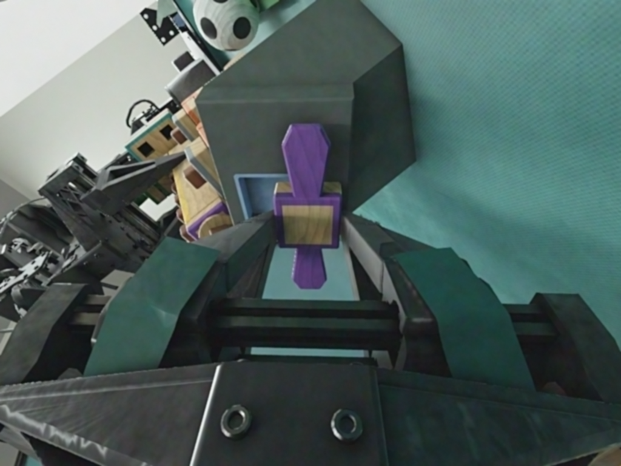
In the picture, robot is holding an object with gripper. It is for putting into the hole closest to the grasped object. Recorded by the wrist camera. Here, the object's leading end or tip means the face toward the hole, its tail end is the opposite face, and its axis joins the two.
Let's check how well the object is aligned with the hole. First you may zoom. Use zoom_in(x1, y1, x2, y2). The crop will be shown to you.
zoom_in(170, 90, 430, 350)
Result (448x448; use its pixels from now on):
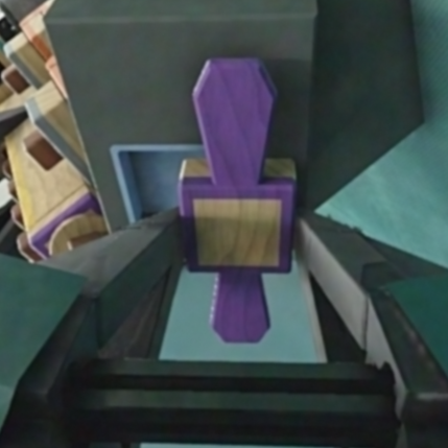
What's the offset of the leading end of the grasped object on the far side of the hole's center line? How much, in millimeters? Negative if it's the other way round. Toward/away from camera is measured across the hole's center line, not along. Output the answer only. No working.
-4
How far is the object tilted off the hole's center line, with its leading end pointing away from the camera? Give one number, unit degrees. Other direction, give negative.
8
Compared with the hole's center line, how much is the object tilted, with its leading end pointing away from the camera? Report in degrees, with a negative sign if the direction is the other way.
8
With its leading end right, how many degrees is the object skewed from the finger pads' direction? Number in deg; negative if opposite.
0
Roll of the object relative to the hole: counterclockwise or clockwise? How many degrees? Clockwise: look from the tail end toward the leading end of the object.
1° clockwise
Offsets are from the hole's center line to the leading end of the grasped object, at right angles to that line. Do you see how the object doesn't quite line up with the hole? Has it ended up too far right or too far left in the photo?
It's ended up too far right.
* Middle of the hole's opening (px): (181, 194)
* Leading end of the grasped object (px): (239, 202)
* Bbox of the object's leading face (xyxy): [183, 156, 294, 243]
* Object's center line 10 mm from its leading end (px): (238, 221)
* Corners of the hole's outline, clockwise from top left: (116, 150), (233, 149), (239, 232), (137, 232)
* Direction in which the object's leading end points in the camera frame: [0.03, -0.63, 0.77]
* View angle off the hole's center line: 43°
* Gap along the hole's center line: 4 mm
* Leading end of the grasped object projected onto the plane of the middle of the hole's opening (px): (240, 192)
